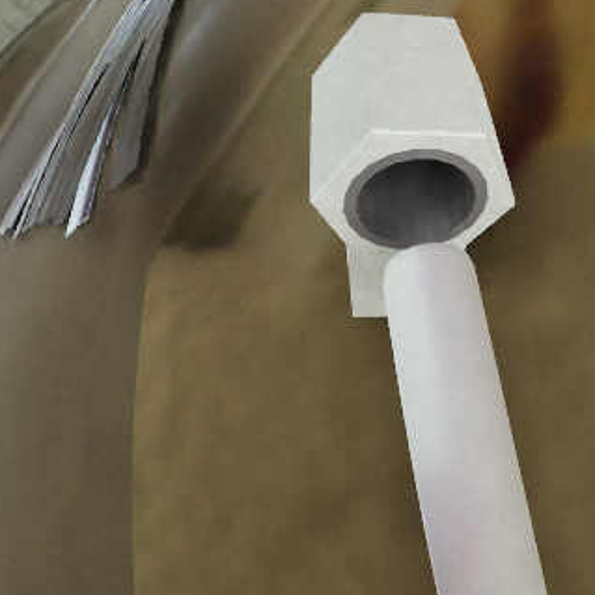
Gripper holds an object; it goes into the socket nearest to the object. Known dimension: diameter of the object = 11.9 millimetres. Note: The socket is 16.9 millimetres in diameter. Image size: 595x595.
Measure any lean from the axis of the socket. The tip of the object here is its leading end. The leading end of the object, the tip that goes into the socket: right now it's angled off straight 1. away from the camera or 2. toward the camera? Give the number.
2

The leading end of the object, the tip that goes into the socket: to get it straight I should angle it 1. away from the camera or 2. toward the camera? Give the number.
1

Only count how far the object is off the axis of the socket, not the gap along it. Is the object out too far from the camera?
No

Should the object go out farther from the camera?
Yes
